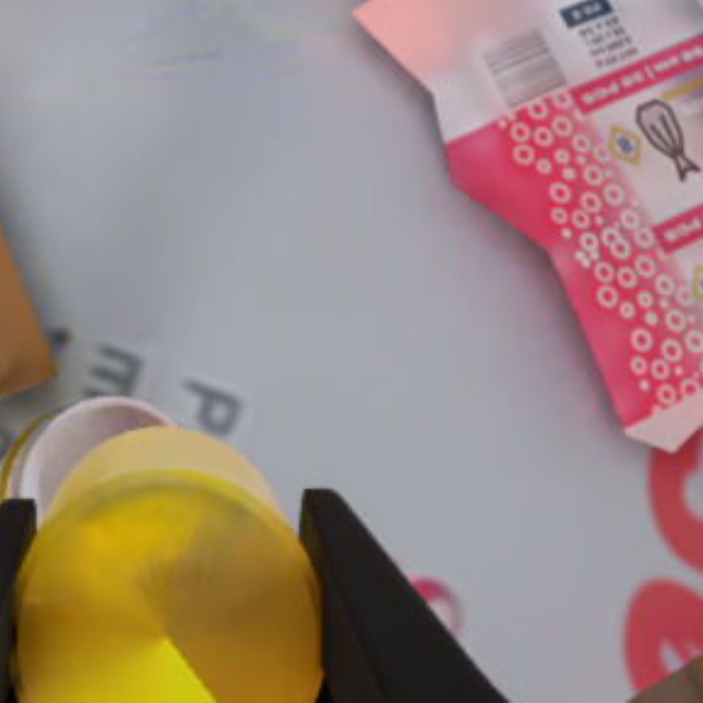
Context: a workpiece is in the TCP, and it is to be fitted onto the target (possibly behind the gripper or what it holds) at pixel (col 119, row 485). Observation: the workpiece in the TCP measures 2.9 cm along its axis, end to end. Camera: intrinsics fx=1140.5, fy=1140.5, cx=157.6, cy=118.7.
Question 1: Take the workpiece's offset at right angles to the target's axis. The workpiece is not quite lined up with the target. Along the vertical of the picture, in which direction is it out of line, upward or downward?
Downward
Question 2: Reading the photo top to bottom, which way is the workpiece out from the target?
Toward the bottom
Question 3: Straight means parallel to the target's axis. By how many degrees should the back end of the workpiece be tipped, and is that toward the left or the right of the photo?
9°, toward the right.
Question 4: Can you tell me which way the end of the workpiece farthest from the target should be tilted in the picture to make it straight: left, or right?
Right
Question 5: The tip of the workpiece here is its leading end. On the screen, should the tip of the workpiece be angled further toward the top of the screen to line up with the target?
No
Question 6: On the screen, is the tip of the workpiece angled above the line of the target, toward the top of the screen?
Yes
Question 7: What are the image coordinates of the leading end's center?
(163, 553)
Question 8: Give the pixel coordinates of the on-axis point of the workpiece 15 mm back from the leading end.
(165, 591)
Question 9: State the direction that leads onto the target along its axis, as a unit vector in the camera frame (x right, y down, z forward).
[-0.17, 0.35, 0.92]
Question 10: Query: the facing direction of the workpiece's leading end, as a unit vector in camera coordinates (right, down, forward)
[0.00, 0.14, 0.99]
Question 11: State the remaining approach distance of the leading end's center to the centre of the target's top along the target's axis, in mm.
Hard to tell when looking along the axis: probably 3 to 18 mm. A side view would help.
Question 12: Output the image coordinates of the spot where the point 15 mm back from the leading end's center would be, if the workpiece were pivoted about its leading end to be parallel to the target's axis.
(192, 552)
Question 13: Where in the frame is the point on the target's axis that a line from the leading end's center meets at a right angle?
(129, 481)
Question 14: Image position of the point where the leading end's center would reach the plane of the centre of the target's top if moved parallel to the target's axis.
(152, 553)
